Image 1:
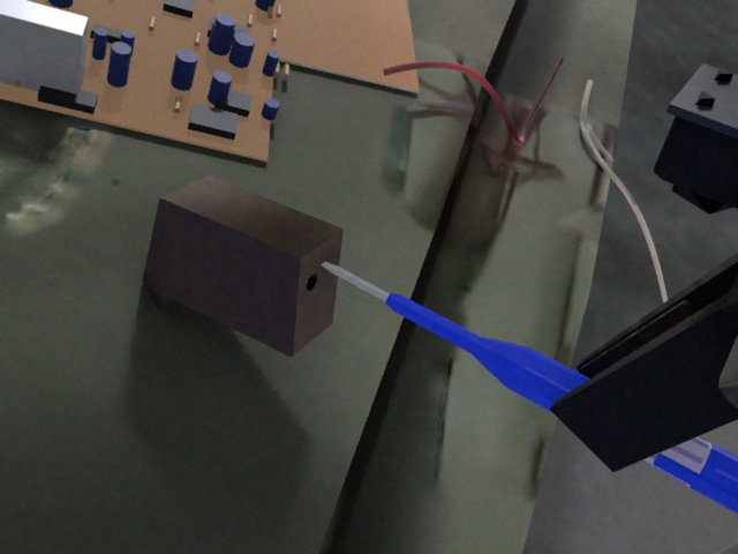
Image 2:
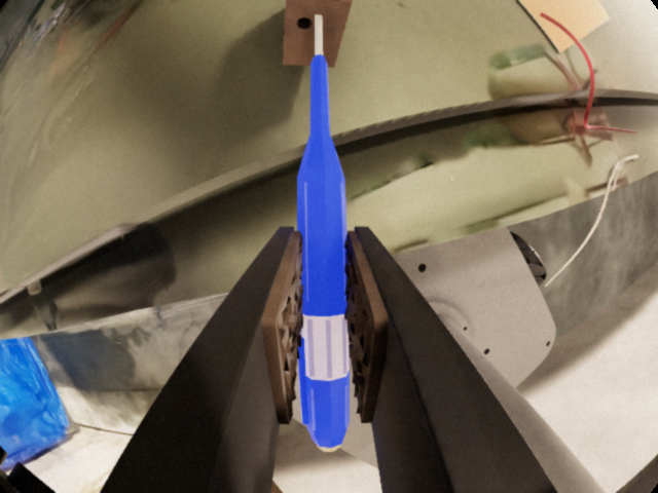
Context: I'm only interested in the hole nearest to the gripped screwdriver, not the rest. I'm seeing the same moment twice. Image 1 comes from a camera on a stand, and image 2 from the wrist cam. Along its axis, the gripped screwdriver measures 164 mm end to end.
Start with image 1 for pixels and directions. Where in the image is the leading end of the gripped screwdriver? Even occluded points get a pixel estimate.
(323, 263)
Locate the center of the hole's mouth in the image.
(311, 282)
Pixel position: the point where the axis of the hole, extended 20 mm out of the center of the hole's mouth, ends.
(361, 304)
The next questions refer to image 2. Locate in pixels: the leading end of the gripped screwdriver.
(318, 14)
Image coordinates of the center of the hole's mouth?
(304, 23)
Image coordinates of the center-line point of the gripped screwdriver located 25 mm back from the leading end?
(319, 54)
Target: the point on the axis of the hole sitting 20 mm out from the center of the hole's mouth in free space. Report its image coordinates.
(303, 50)
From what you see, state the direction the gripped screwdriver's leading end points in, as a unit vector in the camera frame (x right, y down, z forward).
[-0.03, -1.00, 0.06]
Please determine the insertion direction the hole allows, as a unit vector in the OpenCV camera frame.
[-0.04, -0.99, 0.17]
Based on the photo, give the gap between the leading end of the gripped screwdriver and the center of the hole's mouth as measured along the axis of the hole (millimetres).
0.4
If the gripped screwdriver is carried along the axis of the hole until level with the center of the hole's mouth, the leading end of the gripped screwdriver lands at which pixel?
(318, 14)
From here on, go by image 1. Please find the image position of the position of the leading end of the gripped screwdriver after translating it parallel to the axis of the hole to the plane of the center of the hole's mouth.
(322, 262)
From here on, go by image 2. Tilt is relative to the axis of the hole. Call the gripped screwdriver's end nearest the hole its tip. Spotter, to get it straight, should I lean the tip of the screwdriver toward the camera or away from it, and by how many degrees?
Away from the camera, 6.1°
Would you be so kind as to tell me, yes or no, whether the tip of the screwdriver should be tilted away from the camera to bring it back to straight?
Yes
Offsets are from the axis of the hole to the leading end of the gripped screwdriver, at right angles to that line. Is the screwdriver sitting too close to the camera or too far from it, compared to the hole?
Too close
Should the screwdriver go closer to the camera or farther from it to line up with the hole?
Farther
